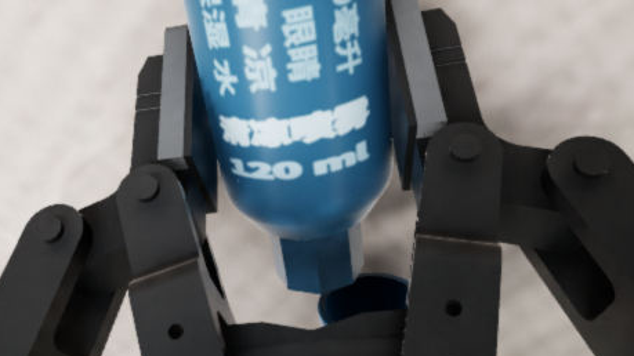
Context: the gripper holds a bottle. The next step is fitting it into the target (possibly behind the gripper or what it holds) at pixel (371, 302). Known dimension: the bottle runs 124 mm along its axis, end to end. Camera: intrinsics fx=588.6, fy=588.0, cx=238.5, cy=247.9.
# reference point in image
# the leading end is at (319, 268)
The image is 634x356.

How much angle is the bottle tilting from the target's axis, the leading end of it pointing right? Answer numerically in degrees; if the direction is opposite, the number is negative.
1

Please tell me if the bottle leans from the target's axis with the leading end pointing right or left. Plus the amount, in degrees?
Right, 1°

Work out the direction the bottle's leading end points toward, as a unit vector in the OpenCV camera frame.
[0.18, 0.83, 0.52]

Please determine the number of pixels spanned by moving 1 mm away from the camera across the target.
2.4

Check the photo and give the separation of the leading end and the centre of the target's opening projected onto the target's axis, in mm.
11.0 mm

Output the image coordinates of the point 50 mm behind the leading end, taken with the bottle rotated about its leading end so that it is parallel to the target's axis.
(299, 76)

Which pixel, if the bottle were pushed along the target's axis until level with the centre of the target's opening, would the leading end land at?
(323, 302)
